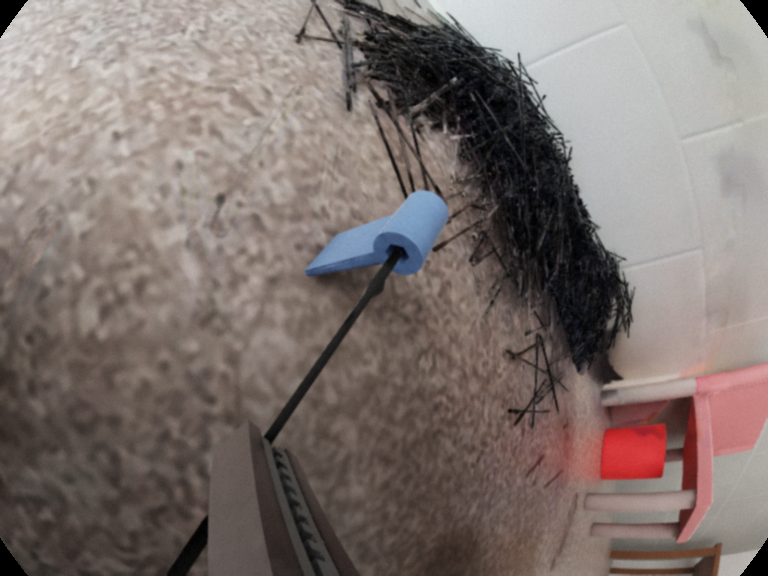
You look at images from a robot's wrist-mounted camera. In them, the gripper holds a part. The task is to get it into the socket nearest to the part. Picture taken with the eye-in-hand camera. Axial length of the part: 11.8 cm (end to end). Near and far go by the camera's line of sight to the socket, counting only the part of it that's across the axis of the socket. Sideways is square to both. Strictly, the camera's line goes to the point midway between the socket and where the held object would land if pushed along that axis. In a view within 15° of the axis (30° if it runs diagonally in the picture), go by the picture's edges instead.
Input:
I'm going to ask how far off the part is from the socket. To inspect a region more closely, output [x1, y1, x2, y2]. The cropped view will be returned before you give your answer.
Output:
[320, 210, 460, 350]
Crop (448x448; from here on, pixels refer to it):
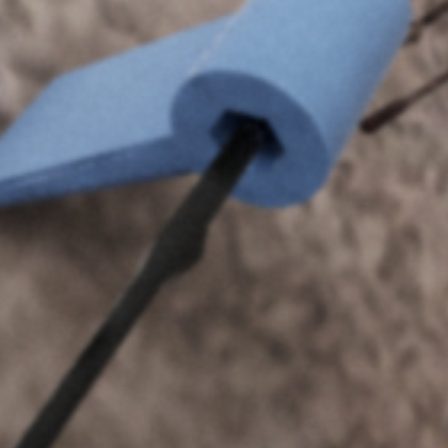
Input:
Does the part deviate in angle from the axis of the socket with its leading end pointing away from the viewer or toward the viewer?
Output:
away
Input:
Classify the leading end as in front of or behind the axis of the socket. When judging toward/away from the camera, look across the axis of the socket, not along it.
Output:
in front
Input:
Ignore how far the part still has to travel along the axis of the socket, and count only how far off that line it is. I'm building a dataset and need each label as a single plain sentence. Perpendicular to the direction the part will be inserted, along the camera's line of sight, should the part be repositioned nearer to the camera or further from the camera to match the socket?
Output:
It should be repositioned further from the camera.
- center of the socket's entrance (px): (247, 142)
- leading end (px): (253, 132)
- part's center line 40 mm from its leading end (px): (70, 390)
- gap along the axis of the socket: 2.5 mm
